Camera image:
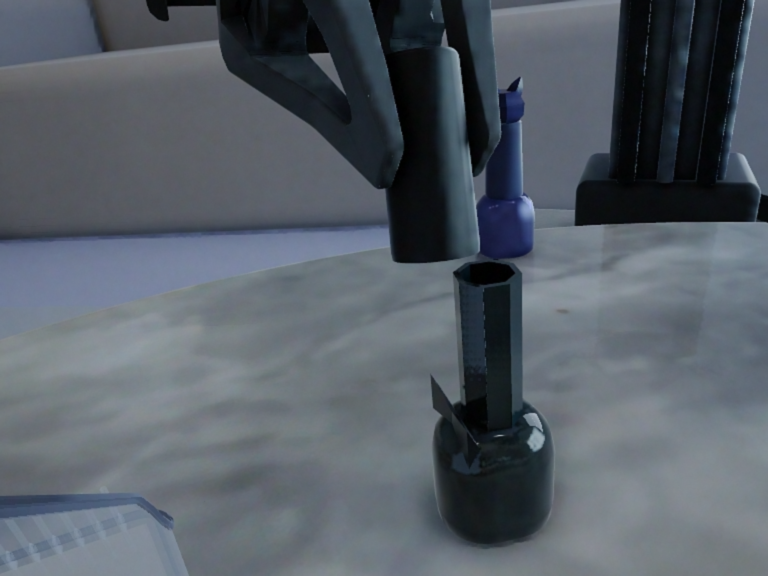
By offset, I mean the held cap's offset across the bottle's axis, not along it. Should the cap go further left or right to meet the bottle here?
right
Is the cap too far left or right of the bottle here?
left
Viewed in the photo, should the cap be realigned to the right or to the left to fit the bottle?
Right
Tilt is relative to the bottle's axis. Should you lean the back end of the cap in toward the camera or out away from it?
toward
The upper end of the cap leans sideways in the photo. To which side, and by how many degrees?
Left, 3°
